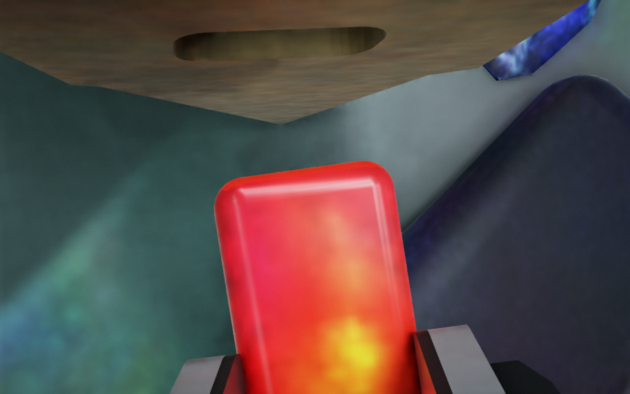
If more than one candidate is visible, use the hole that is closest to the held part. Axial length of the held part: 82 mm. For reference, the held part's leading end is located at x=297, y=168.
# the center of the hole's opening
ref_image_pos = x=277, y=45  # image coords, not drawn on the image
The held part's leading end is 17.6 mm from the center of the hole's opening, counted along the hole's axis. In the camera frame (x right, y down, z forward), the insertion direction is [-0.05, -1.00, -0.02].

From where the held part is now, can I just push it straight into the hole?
No. Tilt the held part's back end 6 degrees left, pivoting on its leading end. Move the held part 1.9 mm left and 3.3 mm away from the camera. Then slide it straight in.
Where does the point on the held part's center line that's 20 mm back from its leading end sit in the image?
x=320, y=313
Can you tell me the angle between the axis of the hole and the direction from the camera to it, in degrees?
75 degrees
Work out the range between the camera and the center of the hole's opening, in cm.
7.9 cm
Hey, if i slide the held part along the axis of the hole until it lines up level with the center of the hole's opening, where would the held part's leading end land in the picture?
x=290, y=38
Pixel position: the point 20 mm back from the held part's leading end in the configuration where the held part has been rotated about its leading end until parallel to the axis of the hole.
x=305, y=314
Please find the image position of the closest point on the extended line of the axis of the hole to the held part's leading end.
x=284, y=170
